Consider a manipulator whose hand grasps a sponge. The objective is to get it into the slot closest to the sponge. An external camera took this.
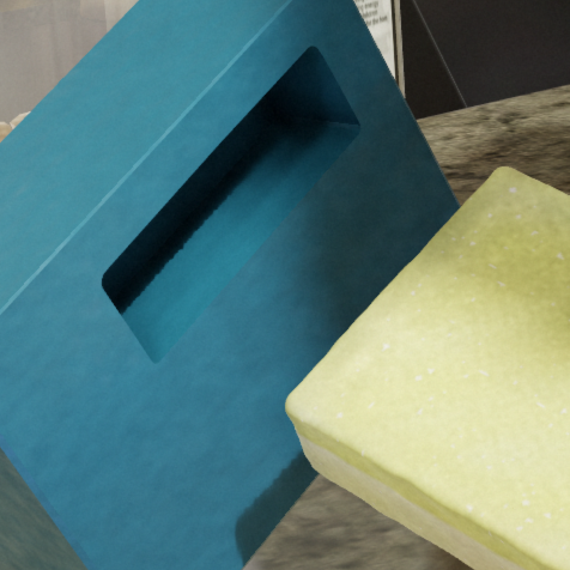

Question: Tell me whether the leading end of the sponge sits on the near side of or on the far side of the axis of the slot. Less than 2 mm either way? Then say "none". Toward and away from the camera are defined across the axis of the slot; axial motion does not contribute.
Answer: Far side
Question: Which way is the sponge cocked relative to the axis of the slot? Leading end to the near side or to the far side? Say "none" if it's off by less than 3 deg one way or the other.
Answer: Near side
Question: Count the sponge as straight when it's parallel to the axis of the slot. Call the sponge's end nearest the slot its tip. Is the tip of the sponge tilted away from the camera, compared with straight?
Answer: No
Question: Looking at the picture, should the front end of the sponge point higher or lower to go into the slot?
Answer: lower
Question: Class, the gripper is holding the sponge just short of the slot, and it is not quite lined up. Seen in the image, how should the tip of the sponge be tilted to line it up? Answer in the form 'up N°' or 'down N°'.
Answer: down 14°
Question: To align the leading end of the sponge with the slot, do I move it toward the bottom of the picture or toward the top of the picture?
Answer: Up
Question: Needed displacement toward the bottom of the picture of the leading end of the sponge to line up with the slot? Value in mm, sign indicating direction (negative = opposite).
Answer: -15
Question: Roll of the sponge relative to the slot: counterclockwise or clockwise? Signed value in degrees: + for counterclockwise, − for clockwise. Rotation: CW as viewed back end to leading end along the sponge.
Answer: +2
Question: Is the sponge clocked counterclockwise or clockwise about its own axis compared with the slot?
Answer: Counterclockwise
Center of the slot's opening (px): (236, 200)
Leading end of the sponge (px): (402, 309)
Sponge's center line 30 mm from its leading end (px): (526, 376)
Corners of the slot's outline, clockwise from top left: (314, 39), (362, 129), (154, 367), (97, 278)
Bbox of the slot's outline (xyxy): [97, 39, 362, 367]
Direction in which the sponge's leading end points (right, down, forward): [-0.70, -0.38, 0.60]
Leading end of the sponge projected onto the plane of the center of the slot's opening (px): (299, 288)
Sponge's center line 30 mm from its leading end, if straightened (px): (523, 334)
